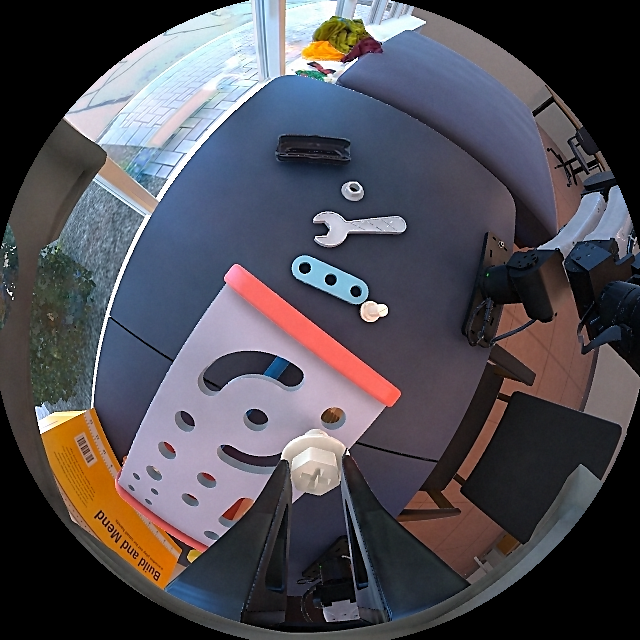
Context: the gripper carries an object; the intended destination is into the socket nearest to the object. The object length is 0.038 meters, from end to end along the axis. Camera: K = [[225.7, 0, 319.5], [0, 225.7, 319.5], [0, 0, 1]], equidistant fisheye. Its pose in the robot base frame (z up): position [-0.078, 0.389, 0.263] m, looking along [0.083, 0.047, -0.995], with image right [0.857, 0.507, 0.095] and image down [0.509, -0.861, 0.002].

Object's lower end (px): [315, 437]
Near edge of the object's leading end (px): [312, 428]
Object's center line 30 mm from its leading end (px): [314, 468]
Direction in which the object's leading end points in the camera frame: [-0.01, -0.01, 1.00]
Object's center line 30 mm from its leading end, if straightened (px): [320, 468]
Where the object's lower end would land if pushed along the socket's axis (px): [314, 430]
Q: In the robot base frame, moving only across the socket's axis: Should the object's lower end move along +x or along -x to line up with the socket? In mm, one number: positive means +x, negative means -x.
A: 6.2
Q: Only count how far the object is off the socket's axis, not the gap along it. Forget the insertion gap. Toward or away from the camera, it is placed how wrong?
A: Too far away from the camera
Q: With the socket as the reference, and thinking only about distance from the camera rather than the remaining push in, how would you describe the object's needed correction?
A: Closer to the camera
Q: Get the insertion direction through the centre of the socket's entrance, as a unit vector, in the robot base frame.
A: [0.00, 0.00, -1.00]
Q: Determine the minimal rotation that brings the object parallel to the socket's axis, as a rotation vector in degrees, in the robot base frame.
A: [-3, 4, 0]
